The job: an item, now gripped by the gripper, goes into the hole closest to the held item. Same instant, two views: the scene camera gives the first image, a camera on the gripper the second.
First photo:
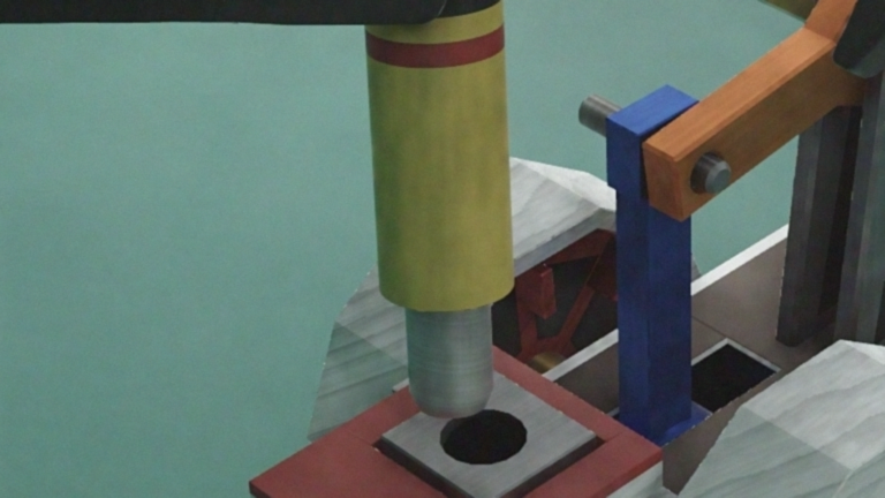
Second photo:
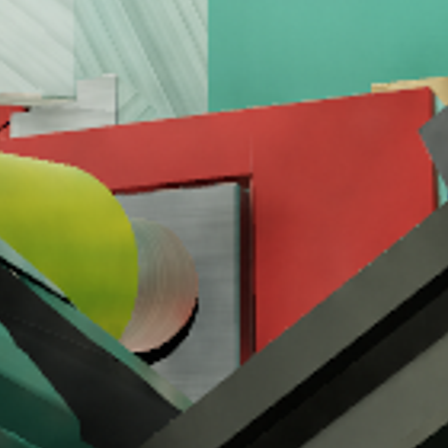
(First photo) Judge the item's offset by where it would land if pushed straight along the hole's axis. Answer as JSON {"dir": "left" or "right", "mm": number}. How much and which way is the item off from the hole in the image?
{"dir": "left", "mm": 5}

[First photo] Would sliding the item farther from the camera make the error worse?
No

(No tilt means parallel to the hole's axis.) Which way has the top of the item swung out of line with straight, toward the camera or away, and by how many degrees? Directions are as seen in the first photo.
Away from the camera, 14°

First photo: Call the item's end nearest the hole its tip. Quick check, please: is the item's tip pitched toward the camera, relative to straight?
Yes
